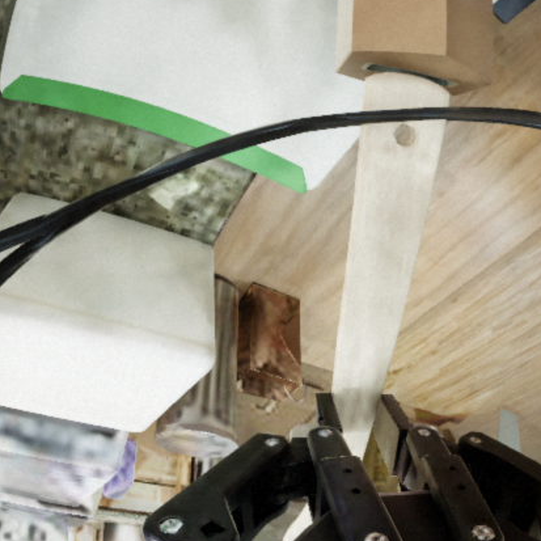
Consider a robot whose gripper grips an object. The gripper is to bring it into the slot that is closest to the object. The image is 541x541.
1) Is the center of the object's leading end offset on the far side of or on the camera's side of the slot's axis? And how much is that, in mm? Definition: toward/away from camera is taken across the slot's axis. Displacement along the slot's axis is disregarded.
6 mm to the camera's side
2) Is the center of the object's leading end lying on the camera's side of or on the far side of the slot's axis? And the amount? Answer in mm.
6 mm to the camera's side
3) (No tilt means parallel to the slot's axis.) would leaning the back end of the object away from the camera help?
no
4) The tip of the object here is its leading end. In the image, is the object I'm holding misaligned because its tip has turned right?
Yes
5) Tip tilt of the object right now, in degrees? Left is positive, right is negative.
-3°
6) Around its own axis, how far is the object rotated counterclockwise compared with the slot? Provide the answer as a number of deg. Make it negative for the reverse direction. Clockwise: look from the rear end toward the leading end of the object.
0
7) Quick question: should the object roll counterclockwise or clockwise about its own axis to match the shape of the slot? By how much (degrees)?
0°
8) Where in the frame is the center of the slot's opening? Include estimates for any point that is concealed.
[411, 74]
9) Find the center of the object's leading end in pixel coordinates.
[410, 75]
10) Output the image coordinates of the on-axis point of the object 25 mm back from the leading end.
[402, 146]
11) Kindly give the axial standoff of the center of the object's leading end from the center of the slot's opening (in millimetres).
2
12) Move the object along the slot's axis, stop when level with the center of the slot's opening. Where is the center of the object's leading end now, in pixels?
[410, 69]
